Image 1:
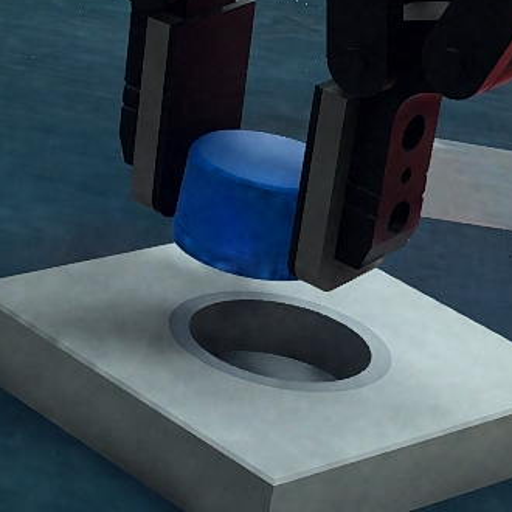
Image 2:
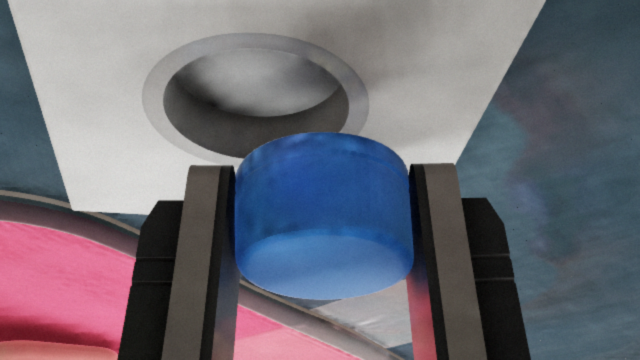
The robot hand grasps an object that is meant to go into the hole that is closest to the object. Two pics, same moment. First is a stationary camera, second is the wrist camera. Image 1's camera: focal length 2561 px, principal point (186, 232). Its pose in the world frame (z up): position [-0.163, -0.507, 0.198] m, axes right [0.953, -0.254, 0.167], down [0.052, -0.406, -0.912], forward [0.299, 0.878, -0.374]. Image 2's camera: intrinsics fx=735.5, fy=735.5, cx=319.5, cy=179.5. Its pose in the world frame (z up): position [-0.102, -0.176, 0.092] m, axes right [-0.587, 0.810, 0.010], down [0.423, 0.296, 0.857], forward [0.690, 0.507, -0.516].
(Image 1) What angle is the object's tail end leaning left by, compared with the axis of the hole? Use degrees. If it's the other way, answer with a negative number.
-0.5

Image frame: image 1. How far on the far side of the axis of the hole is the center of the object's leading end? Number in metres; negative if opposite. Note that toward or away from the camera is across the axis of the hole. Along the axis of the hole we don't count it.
0.0089

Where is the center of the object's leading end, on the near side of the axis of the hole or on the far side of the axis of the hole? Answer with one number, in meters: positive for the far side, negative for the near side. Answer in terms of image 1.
0.0089
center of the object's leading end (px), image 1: (253, 248)
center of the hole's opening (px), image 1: (280, 339)
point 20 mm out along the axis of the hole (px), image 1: (301, 236)
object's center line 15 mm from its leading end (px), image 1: (269, 170)
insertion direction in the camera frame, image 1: [-0.17, 0.91, 0.37]
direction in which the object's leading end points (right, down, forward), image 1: [-0.18, 0.91, 0.37]
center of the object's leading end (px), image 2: (322, 178)
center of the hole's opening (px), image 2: (257, 109)
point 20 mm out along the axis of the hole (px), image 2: (253, 208)
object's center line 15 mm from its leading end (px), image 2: (323, 257)
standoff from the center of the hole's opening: 0.0124 m
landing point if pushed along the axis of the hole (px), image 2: (321, 119)
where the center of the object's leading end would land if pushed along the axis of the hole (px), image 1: (241, 311)
